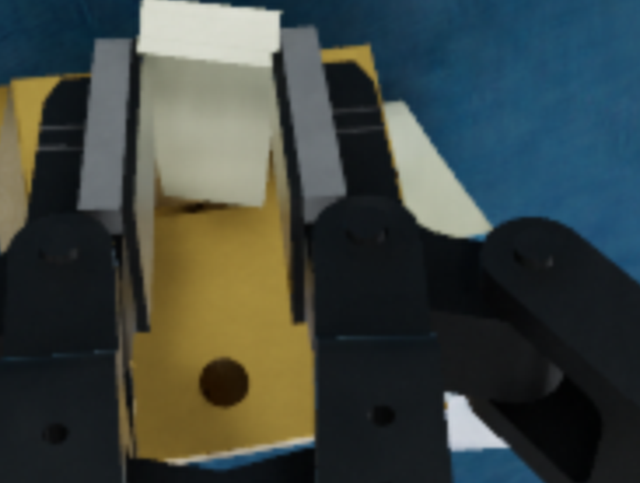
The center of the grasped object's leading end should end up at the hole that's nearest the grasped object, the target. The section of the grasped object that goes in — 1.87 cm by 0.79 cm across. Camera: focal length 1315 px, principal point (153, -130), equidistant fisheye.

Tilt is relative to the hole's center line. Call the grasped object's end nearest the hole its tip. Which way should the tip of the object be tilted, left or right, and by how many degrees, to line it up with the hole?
Left, 13 degrees
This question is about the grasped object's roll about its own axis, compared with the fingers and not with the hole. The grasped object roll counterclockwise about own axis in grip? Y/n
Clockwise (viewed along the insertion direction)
No
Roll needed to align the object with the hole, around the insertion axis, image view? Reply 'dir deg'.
ccw 17
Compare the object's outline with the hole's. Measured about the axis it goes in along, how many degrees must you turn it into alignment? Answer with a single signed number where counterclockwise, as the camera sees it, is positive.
+17 degrees
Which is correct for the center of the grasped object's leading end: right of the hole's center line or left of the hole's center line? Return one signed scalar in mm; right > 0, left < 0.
4
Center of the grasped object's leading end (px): (215, 181)
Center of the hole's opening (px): (190, 189)
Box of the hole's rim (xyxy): [134, 159, 246, 219]
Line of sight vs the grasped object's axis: 15°
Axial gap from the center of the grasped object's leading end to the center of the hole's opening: 5 mm
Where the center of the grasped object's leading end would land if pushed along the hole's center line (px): (210, 188)
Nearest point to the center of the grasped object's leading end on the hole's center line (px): (196, 182)
